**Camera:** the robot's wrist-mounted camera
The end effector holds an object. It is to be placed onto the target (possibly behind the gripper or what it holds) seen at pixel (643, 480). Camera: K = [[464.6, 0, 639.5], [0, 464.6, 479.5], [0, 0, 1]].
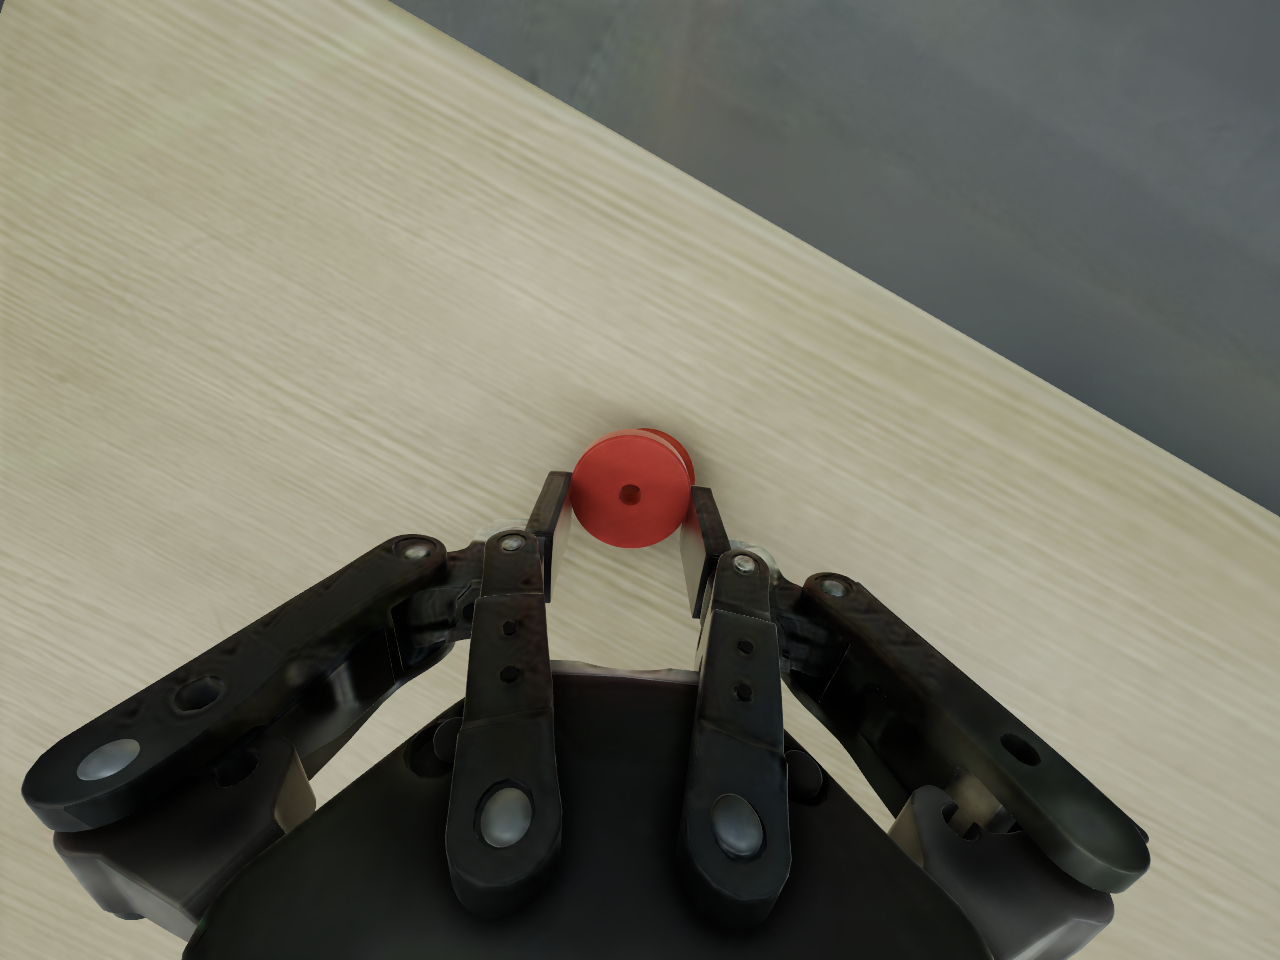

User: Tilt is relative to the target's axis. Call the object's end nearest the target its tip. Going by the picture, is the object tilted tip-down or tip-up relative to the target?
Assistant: tip-up
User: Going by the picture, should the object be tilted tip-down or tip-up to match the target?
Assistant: tip-down
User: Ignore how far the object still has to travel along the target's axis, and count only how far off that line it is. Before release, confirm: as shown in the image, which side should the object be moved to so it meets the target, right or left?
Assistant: Right
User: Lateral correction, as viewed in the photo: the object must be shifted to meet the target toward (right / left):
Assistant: Right
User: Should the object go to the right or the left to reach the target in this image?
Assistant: The right
